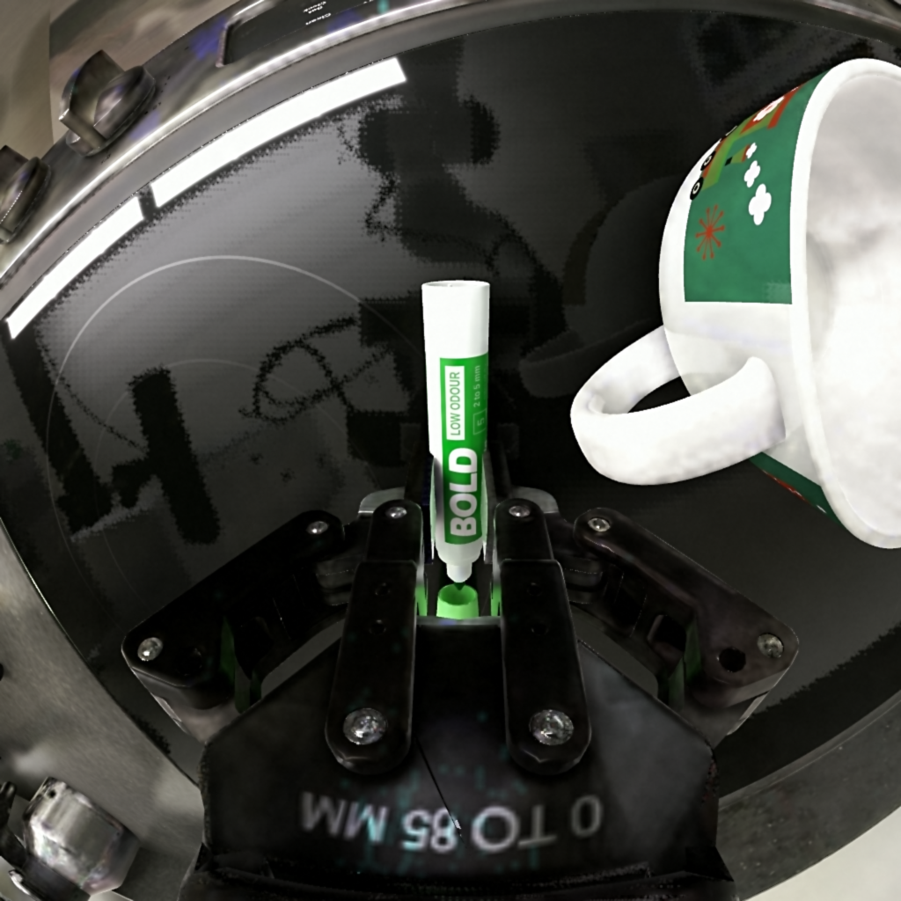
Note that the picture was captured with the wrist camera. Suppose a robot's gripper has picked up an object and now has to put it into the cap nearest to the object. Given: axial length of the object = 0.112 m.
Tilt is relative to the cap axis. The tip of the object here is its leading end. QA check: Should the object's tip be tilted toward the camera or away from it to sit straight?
The tip should be tilted 9.9° toward the camera.
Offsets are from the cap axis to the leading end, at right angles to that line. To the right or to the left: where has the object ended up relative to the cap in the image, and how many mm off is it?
To the right, 1 mm
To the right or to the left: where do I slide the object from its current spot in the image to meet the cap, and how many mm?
To the left, 1 mm
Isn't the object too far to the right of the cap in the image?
Yes
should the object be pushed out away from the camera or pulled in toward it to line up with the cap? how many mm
pulled in toward the camera, 3 mm
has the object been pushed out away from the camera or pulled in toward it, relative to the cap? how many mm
pushed out away from the camera, 3 mm
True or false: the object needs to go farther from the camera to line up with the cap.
False
